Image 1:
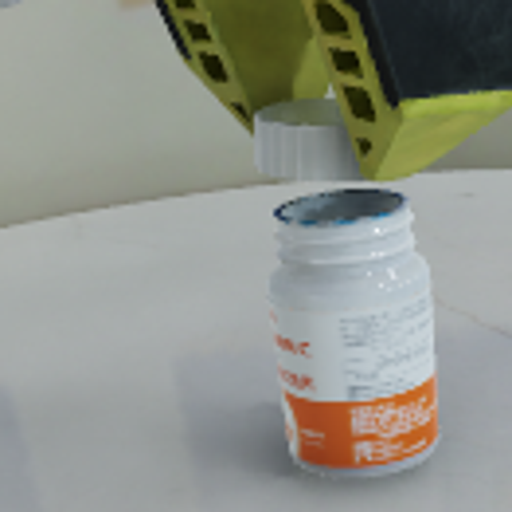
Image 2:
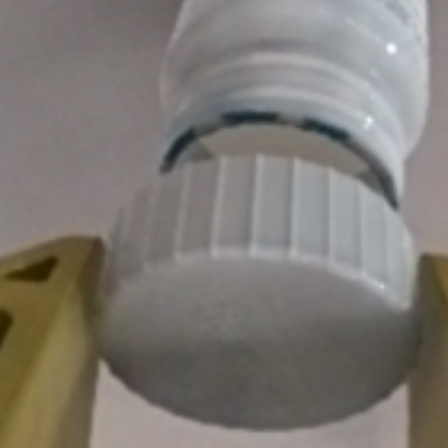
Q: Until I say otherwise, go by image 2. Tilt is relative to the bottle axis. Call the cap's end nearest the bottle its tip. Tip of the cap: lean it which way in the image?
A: Right
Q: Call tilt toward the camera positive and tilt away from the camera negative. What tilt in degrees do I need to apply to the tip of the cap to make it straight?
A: +3.9°
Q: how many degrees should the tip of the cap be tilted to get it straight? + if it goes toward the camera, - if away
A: +3.9°
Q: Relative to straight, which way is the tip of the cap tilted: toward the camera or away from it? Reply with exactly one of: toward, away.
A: away
